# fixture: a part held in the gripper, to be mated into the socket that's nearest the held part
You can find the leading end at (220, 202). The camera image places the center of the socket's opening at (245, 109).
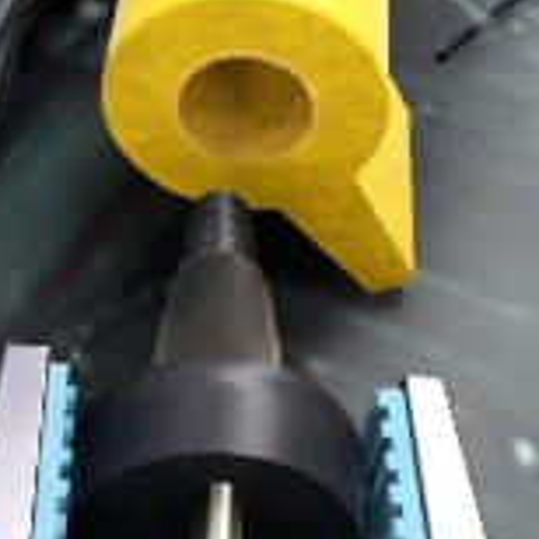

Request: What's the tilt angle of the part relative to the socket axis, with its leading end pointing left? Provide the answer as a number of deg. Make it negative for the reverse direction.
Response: 3
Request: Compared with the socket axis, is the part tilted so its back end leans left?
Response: no
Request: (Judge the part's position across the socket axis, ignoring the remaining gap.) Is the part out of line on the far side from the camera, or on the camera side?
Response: On the far side from the camera, 12 mm.
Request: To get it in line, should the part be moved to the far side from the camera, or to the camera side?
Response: To the camera side, 12 mm.
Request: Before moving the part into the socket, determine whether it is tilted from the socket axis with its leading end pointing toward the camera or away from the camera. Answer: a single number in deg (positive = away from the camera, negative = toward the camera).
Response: 10
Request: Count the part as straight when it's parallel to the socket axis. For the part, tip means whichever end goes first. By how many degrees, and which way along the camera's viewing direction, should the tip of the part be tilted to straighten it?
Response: 10° toward the camera
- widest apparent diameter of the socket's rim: 136 px
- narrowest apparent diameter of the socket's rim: 102 px
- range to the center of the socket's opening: 19.8 cm
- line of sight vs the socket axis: 41 degrees
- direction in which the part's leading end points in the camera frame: [-0.04, -0.57, 0.82]
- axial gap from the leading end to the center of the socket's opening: 7 mm
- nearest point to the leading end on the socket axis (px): (242, 142)
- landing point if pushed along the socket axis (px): (224, 169)
